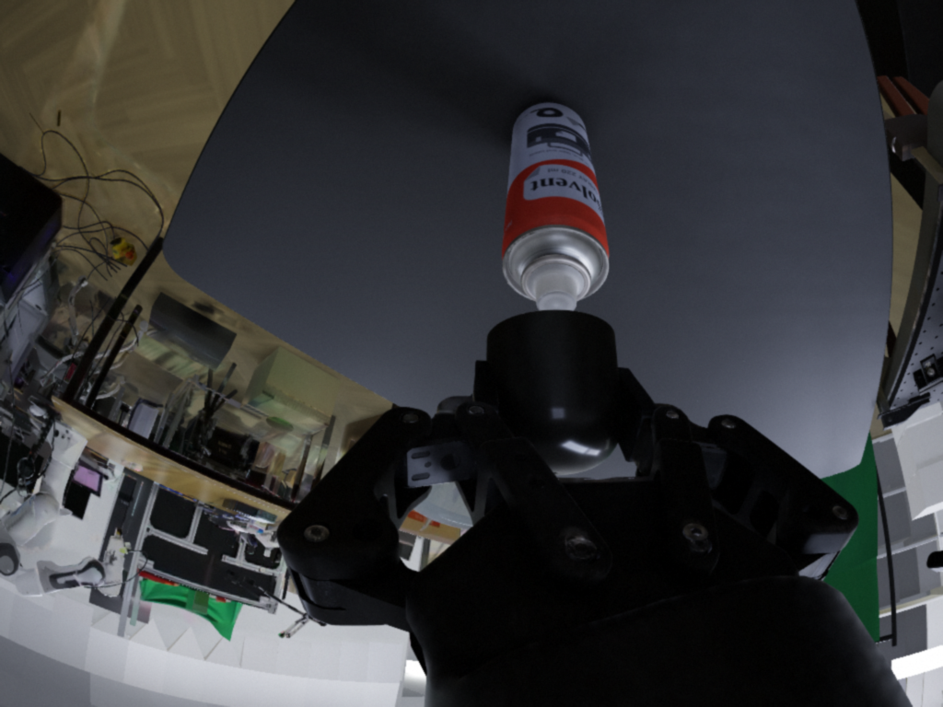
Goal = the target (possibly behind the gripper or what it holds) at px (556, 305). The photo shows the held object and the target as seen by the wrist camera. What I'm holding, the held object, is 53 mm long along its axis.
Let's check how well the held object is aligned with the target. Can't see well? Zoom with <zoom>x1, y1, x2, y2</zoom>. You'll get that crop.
<zoom>410, 250, 670, 510</zoom>
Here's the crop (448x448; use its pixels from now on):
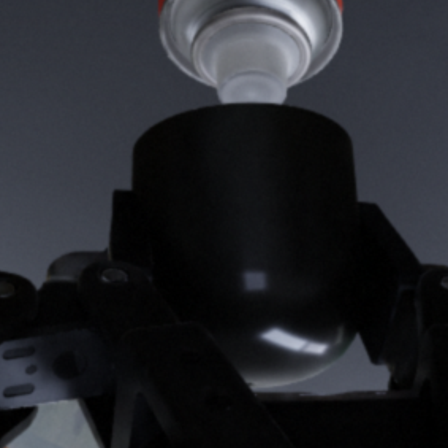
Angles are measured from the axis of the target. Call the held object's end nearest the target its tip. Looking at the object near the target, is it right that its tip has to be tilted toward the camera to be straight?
No
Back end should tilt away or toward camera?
toward
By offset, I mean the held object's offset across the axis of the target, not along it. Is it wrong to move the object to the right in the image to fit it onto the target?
No
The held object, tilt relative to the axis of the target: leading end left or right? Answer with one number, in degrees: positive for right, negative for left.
-2
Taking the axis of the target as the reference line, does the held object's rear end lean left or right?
right
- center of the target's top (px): [252, 95]
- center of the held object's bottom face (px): [242, 156]
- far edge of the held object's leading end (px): [242, 197]
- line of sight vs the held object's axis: 65°
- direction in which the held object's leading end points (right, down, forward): [0.04, -0.92, 0.40]
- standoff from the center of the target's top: 20.0 mm
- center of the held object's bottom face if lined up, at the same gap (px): [252, 159]
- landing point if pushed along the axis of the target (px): [242, 91]
